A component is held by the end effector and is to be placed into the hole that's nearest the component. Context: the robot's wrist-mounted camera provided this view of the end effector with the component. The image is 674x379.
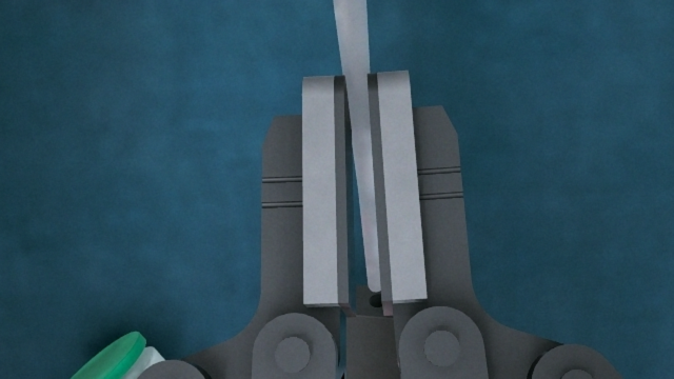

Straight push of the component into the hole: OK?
No. Swing the component's back end 24° further from the camera, pivoting on its leading end. Then guide it straight in.
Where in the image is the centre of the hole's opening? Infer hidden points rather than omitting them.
(377, 300)
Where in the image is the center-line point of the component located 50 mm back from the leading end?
(368, 208)
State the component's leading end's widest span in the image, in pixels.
16 px
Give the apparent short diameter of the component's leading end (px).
15 px
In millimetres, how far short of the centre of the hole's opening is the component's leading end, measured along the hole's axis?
6.7 mm
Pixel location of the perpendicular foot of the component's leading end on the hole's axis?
(376, 284)
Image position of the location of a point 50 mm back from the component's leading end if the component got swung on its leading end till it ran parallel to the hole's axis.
(362, 141)
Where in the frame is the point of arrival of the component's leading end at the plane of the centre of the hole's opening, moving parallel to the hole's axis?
(377, 301)
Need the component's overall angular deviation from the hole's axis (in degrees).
24°
